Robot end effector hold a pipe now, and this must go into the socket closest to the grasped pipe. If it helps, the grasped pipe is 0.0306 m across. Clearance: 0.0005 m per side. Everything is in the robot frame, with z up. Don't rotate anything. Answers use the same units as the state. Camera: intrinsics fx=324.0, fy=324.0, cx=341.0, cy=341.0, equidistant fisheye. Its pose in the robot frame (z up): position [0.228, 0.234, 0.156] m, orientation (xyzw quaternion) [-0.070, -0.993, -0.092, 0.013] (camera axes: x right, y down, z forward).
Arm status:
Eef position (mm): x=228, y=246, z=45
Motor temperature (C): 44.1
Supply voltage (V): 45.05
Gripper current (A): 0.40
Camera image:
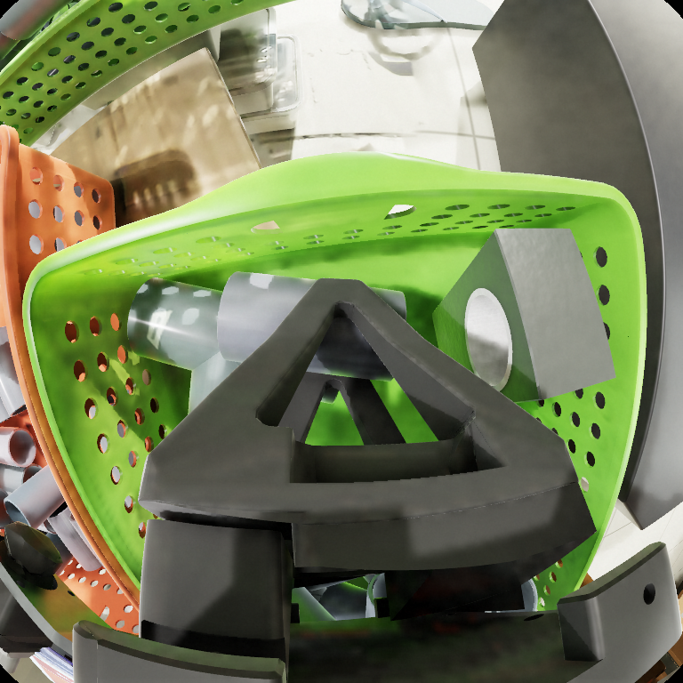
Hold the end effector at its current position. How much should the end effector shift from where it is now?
x=0, y=0, z=0
